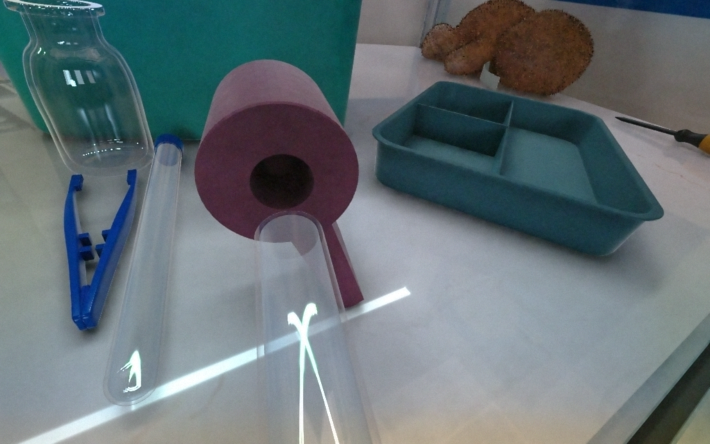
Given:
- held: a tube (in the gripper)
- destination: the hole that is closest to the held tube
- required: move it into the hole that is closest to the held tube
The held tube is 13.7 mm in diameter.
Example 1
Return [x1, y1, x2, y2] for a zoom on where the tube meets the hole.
[100, 4, 540, 444]
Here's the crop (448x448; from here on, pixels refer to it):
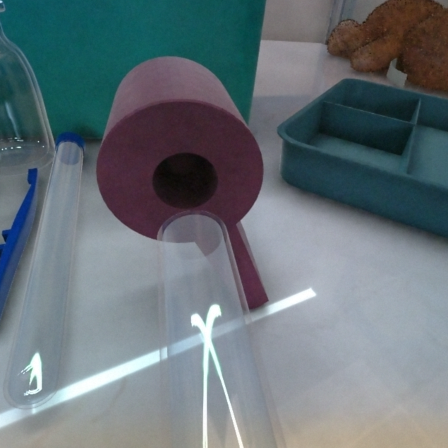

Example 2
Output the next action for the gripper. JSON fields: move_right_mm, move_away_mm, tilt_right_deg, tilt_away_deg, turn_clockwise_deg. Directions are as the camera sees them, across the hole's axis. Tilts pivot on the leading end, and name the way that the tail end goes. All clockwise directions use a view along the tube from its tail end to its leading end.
{"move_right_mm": 0.3, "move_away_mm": 0.7, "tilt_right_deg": 0, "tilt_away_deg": -1, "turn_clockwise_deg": 0}
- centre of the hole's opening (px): (186, 182)
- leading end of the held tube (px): (193, 237)
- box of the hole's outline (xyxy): [152, 152, 217, 208]
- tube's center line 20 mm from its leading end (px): (205, 322)
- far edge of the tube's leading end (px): (196, 261)
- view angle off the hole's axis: 30.6°
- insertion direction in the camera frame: [-0.25, -0.60, 0.76]
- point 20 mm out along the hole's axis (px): (193, 231)
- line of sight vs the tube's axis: 40.8°
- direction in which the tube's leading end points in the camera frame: [-0.25, -0.61, 0.75]
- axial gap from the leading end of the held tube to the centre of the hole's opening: 22.6 mm
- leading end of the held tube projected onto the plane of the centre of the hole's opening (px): (184, 180)
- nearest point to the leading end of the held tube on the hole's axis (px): (195, 239)
